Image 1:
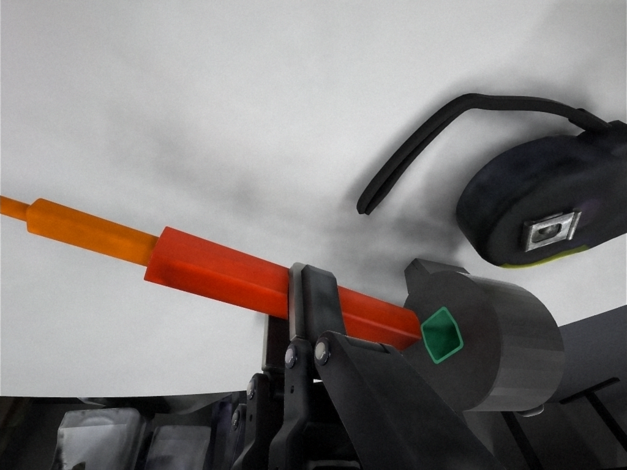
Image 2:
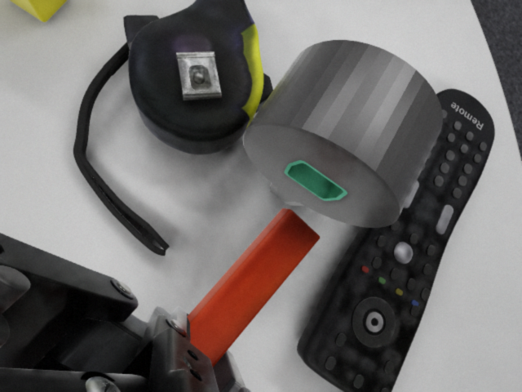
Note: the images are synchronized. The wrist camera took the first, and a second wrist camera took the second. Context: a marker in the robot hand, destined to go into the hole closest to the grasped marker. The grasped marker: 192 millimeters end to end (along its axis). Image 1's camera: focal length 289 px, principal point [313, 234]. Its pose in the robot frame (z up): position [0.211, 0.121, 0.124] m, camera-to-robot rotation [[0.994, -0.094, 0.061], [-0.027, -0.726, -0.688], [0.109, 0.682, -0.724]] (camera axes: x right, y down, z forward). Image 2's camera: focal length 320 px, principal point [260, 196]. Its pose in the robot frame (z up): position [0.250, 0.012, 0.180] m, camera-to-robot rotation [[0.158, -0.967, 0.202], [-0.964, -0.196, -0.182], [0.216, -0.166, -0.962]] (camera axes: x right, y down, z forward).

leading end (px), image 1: [407, 331]
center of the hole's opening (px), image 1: [440, 334]
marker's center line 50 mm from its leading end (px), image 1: [332, 307]
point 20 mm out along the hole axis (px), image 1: [411, 331]
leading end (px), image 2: [299, 223]
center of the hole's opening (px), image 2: [313, 182]
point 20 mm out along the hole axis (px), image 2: [291, 220]
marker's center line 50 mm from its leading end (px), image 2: [220, 316]
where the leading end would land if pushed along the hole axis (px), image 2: [319, 189]
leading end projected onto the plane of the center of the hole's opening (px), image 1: [432, 333]
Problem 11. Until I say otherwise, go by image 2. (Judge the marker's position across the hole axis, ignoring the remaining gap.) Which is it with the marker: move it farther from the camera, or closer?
Move it closer to the camera, 4 mm.
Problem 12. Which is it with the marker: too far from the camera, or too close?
Too far from the camera, 4 mm.
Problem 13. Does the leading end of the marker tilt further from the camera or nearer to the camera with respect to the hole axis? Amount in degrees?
nearer, 2°
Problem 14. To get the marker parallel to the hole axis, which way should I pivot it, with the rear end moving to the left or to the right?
right
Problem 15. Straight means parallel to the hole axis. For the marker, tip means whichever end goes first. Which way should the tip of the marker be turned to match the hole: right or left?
Left
